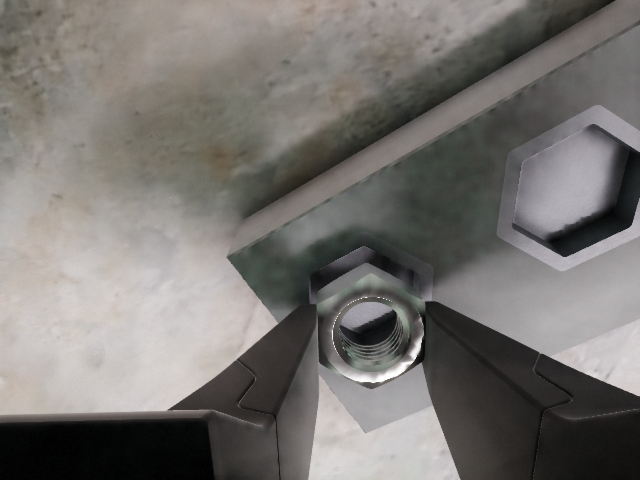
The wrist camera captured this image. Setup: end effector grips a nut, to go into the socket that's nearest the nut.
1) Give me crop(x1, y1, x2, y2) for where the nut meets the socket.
crop(280, 150, 500, 370)
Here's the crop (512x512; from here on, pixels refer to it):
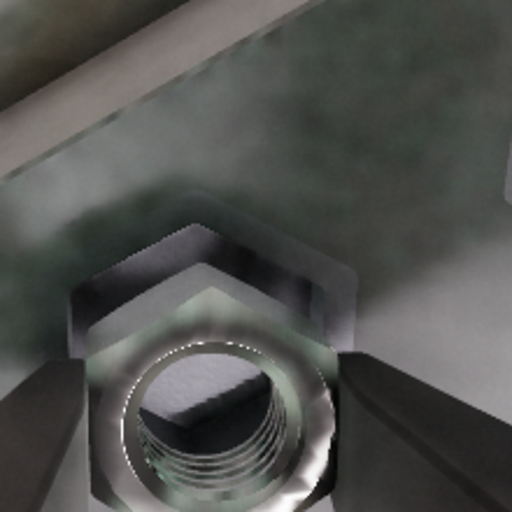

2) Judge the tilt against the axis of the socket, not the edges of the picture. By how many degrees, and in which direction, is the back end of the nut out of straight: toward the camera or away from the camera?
15.0°, toward the camera

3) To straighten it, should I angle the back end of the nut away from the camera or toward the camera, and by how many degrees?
Away from the camera, 15.0 degrees

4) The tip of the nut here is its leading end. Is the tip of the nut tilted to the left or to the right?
The tip is tilted to the left.

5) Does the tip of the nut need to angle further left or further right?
Further right

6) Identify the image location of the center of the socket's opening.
(194, 353)

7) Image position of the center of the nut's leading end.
(201, 384)

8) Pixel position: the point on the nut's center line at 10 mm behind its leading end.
(211, 420)

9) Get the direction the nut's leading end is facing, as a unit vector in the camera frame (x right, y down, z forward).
[0.00, -0.18, 0.98]

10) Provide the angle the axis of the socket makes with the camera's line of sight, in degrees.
33.5

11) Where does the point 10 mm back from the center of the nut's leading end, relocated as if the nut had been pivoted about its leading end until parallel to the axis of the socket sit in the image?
(208, 444)

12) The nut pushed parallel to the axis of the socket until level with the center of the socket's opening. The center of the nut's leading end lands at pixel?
(197, 354)
